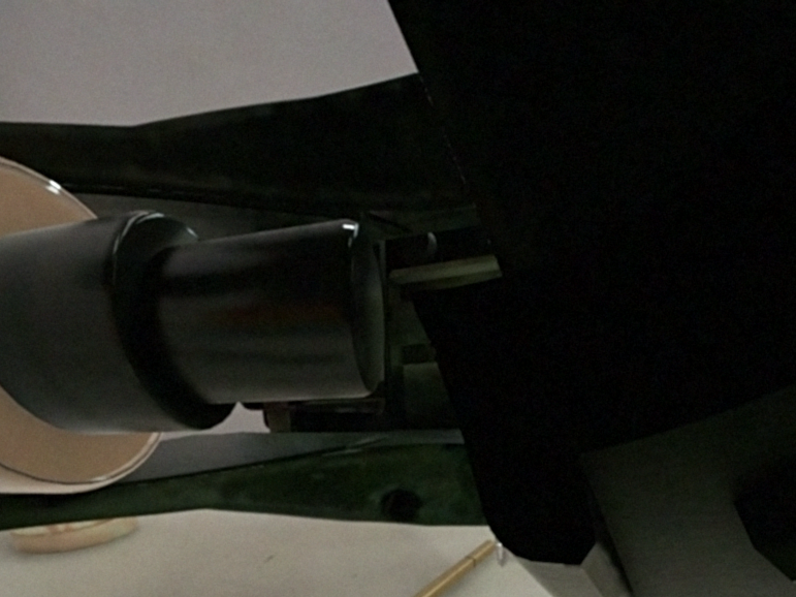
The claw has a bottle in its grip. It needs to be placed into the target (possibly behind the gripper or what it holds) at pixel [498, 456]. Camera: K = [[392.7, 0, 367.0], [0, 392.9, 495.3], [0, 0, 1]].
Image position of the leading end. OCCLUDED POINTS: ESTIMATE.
x=372, y=314

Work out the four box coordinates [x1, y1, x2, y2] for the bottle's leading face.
[350, 217, 386, 396]

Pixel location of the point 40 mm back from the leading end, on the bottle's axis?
x=58, y=343

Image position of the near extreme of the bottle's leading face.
x=351, y=297

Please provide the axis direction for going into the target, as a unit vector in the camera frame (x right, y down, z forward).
[0.97, 0.00, -0.26]

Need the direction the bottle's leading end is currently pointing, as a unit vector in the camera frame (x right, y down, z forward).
[0.97, 0.01, -0.23]

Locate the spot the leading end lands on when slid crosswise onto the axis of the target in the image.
x=381, y=459

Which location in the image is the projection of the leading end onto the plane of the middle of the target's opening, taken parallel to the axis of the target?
x=501, y=298

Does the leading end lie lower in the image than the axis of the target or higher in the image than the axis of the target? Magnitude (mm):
higher, 14.9 mm

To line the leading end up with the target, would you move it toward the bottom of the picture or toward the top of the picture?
down

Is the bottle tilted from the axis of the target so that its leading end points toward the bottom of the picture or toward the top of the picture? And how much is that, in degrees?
down, 1 degree

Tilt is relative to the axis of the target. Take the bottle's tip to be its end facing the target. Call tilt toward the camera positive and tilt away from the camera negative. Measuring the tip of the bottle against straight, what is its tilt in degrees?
-2°
